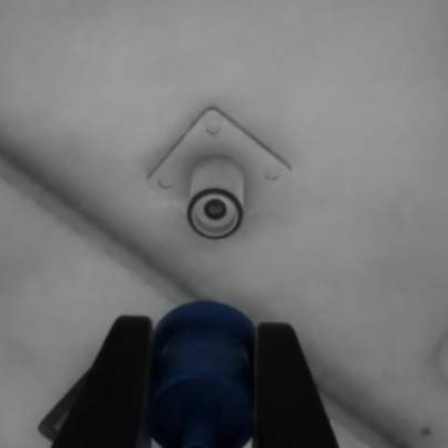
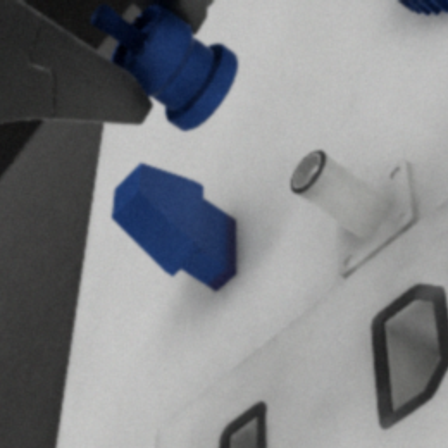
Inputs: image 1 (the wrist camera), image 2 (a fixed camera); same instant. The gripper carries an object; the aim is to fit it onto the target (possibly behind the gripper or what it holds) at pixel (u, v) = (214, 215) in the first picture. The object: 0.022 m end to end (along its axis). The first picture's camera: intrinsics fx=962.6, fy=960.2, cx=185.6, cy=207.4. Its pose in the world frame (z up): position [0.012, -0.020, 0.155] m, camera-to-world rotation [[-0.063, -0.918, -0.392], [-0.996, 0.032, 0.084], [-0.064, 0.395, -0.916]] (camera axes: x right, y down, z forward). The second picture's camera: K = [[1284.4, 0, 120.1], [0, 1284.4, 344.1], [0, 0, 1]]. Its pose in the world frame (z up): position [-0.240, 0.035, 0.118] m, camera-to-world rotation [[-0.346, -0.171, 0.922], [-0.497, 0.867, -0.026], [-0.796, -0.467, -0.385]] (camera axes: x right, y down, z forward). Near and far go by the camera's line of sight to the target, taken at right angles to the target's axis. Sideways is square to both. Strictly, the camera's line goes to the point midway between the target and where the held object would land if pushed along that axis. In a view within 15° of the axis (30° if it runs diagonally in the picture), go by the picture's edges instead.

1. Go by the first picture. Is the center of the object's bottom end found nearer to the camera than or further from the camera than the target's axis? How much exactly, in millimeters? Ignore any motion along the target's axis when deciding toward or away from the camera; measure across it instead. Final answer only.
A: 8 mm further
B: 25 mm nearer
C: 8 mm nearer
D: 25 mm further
A

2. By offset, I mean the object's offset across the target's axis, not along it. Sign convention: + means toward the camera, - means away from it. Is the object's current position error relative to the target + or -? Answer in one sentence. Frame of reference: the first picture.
The error is -.

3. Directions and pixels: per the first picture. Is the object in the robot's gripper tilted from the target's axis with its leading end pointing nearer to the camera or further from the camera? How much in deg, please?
1° nearer
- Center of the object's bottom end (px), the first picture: (206, 346)
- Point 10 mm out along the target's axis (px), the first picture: (212, 244)
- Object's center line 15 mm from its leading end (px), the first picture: (200, 417)
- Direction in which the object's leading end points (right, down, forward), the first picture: [0.06, -0.41, 0.91]
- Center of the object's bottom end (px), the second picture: (209, 93)
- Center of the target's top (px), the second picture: (306, 170)
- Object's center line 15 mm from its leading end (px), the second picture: (134, 39)
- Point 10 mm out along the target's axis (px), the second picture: (261, 139)
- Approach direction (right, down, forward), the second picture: [0.80, 0.47, 0.39]
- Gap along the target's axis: 25 mm
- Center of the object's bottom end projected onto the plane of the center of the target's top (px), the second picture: (326, 176)
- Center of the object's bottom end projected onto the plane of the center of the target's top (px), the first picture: (213, 260)

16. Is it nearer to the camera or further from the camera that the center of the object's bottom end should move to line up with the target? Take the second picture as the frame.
Further

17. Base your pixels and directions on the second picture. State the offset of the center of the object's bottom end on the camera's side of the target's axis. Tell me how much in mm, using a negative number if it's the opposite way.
8
